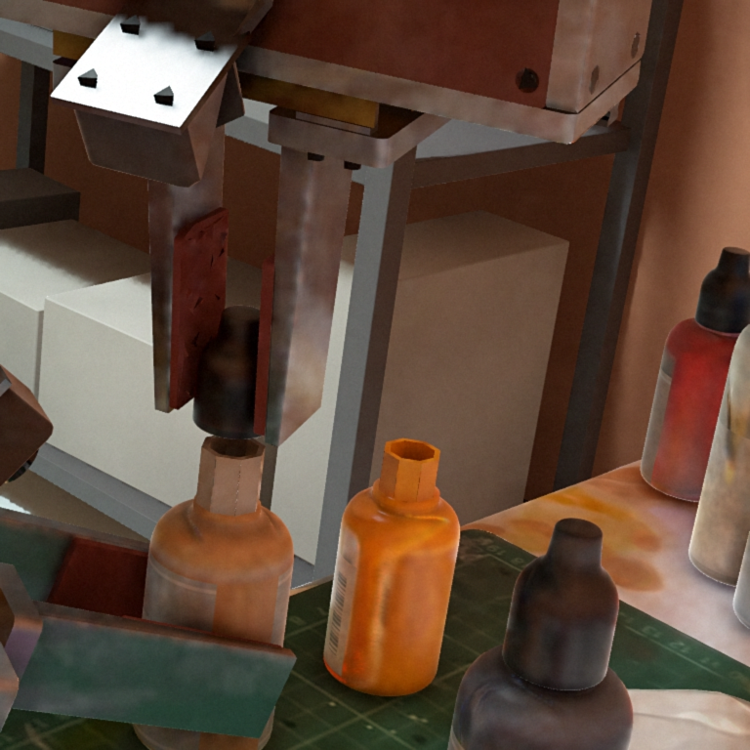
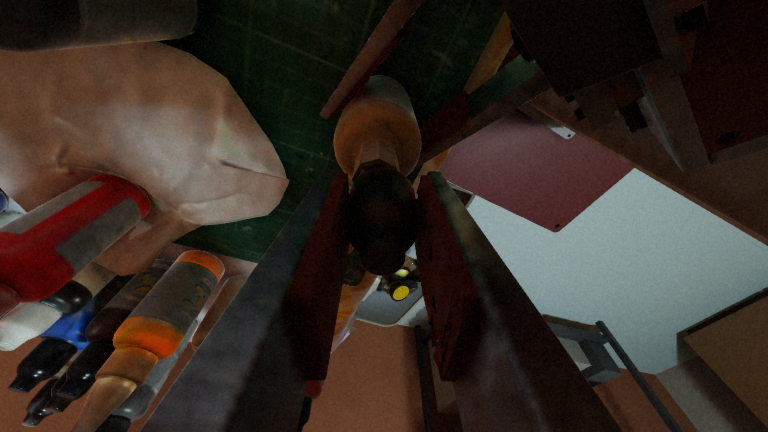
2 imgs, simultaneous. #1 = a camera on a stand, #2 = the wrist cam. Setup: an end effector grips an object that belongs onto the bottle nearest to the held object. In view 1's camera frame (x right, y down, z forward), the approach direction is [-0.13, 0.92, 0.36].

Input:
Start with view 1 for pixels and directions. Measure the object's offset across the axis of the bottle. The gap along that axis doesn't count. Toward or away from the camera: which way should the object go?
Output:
Toward the camera

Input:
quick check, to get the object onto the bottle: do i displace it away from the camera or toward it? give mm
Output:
toward the camera, 3.1 mm

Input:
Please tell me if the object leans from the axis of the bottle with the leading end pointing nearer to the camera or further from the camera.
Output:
further
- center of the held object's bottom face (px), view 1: (234, 421)
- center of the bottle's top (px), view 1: (233, 446)
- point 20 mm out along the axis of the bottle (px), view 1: (242, 365)
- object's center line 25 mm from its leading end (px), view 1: (242, 321)
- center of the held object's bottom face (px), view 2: (382, 197)
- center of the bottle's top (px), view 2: (376, 181)
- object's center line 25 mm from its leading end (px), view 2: (381, 253)
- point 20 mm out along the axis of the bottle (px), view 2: (375, 221)
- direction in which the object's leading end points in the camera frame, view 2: [0.00, -0.56, 0.83]
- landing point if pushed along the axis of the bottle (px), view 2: (382, 188)
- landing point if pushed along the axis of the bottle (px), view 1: (232, 440)
